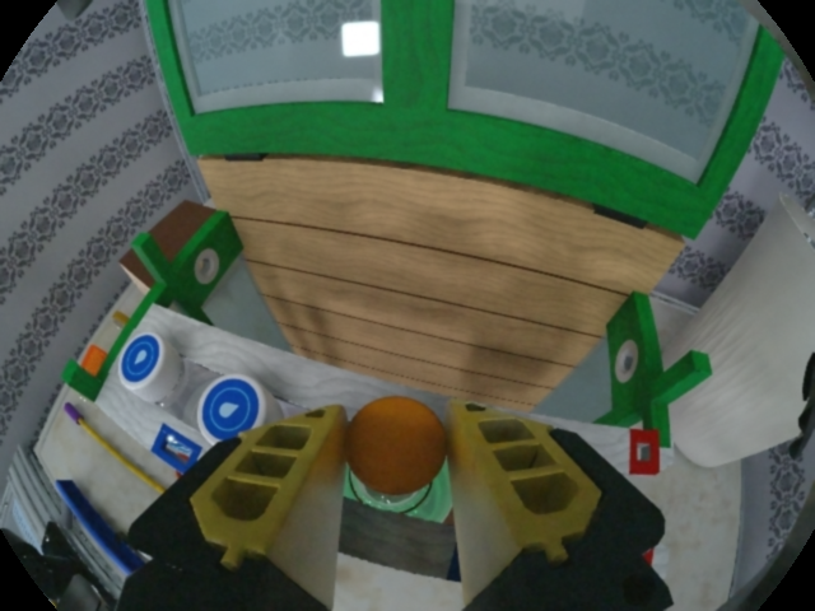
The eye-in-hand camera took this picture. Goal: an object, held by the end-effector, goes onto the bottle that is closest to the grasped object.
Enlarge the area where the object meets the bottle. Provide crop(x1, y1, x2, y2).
crop(300, 360, 500, 560)
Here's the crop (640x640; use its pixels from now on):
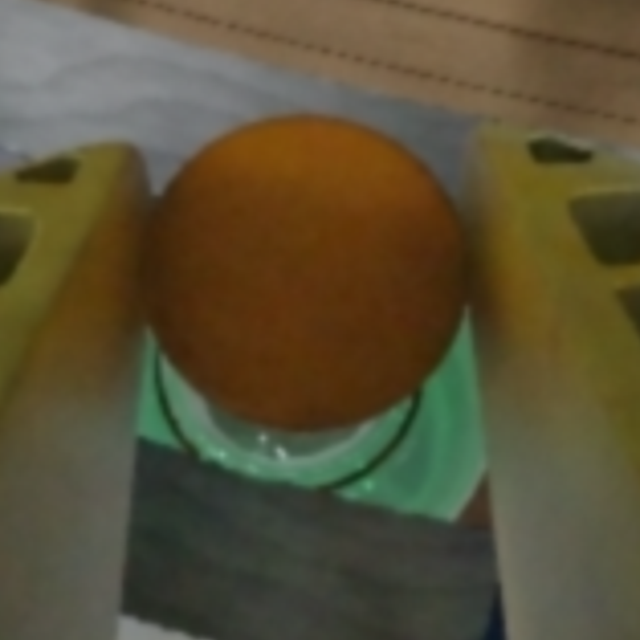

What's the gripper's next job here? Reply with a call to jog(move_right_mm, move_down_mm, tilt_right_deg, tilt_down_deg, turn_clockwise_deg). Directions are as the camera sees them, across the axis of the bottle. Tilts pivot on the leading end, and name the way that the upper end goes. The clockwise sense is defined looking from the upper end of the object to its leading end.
jog(-2.2, 6.7, -1, -4, 0)
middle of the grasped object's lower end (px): (306, 285)
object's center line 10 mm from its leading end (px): (304, 271)
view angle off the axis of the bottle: 8°
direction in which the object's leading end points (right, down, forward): [-0.02, 0.55, 0.84]

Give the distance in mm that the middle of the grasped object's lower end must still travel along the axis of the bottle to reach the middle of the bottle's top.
Unclear from nearly end-on: roughly 0 to 10 mm. A look from the side would help.
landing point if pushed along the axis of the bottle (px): (306, 291)
